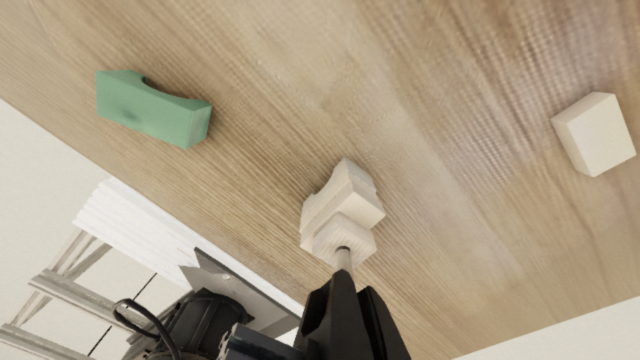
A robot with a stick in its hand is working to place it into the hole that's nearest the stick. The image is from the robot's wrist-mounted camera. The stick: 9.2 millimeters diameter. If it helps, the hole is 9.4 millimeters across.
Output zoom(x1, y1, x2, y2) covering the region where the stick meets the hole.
zoom(300, 210, 400, 310)
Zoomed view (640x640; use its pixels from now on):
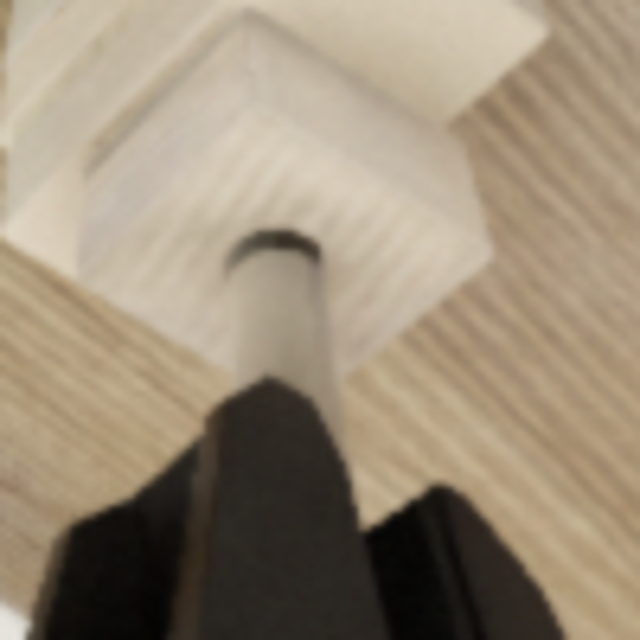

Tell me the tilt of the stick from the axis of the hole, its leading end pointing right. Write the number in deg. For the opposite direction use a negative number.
-1
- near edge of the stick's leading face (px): (273, 247)

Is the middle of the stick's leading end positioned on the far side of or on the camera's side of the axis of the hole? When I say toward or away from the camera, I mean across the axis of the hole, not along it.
camera's side
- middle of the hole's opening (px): (276, 268)
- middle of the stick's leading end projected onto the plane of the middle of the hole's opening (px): (274, 256)
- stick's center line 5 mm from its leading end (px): (280, 323)
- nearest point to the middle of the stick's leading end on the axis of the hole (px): (278, 295)
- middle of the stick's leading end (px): (276, 283)
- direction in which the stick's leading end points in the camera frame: [0.02, -0.45, 0.89]
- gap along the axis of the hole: 3.4 mm
